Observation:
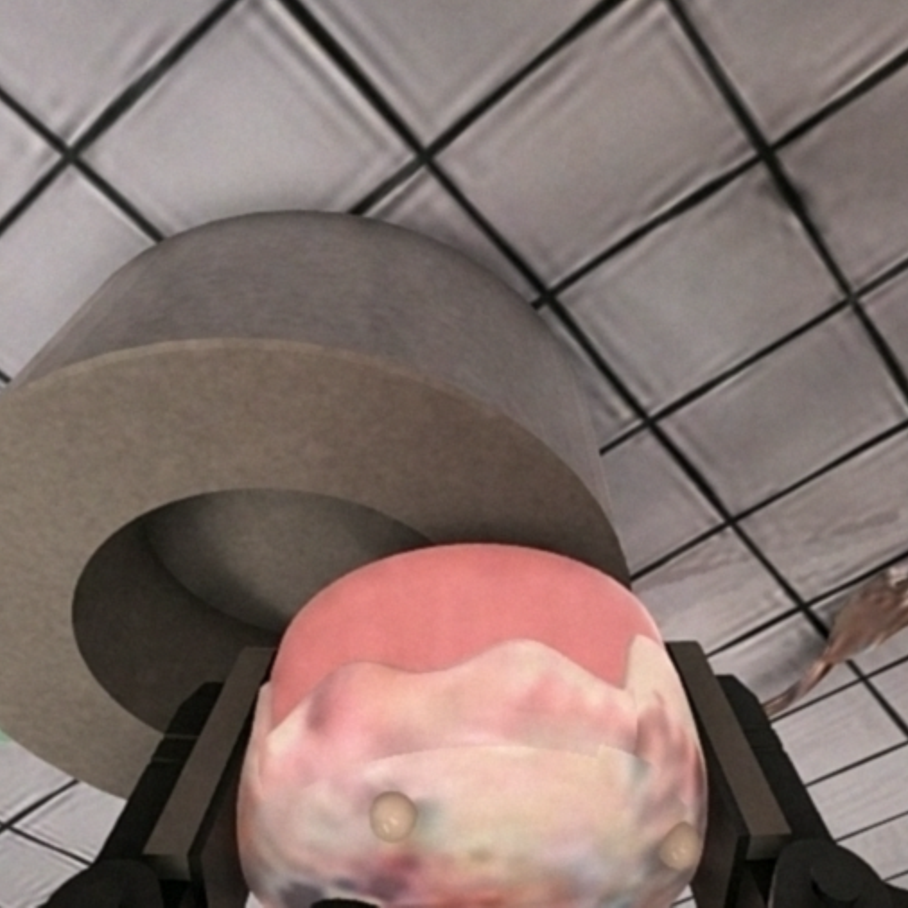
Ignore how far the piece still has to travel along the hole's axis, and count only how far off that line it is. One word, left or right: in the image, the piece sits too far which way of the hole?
right

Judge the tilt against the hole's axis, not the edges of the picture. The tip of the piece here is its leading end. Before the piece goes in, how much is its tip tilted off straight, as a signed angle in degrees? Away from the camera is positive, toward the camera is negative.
-2.6°
